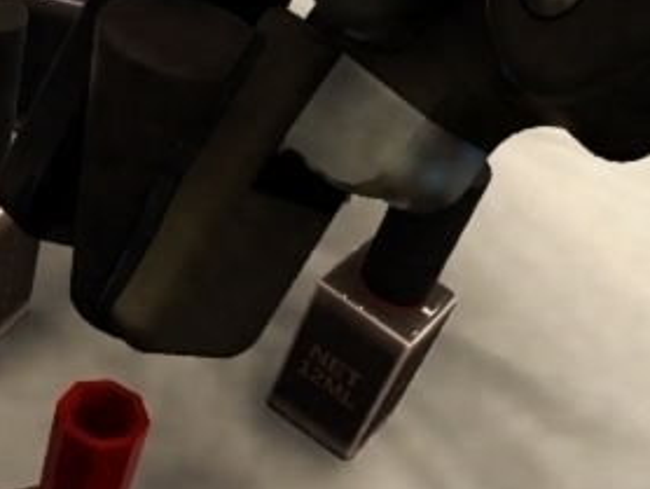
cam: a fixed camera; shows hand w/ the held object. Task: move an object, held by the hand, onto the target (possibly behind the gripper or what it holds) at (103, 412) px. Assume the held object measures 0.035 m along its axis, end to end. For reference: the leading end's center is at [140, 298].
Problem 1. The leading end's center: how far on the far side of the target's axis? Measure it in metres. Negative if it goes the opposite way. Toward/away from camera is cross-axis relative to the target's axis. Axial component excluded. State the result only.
0.000
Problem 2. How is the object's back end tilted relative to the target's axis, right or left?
Left
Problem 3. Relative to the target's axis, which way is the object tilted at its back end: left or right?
Left
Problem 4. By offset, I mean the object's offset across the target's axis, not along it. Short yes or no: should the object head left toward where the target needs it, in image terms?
Yes
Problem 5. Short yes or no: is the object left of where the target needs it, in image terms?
No
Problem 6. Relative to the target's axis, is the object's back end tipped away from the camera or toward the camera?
Away
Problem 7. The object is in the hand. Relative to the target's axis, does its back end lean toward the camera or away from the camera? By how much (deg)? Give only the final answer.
Away, 3°
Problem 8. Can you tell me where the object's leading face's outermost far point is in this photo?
[151, 257]
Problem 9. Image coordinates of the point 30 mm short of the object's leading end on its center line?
[176, 76]
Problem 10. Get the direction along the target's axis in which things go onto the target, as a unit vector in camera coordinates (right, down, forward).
[-0.35, 0.62, 0.71]
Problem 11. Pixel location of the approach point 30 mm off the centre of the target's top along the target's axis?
[146, 251]
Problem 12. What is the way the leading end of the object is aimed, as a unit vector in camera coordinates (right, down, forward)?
[-0.28, 0.67, 0.69]
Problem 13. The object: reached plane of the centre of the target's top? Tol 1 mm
No
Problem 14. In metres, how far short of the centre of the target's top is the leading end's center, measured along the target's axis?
0.023 m
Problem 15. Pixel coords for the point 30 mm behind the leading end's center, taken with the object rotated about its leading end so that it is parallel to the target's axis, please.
[197, 90]
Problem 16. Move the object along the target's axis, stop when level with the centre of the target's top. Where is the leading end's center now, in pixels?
[108, 415]
